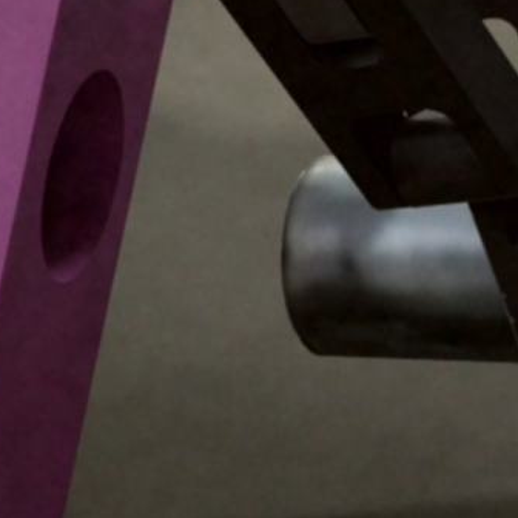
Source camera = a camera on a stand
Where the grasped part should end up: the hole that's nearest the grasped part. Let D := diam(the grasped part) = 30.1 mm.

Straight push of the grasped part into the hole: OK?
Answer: Not yet. Tilt the grasped part's rear end 10 degrees toward the bottom of the picture and 7 degrees to the far side, pivoting on its leading end. Move the grasped part 4.3 mm toward the top of the picture and 13.9 mm to the near side. Then guide it straight in.
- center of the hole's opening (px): (83,176)
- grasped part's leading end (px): (317,255)
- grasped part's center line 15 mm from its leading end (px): (410,258)
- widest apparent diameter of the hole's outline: 217 px
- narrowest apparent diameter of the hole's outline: 71 px
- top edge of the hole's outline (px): (106,69)
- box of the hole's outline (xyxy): [41, 68, 124, 282]
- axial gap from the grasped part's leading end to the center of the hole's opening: 34.3 mm
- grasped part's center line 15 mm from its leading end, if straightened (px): (412,276)
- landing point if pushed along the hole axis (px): (106,210)
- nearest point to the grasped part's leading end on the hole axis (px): (298,222)
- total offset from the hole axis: 14.5 mm
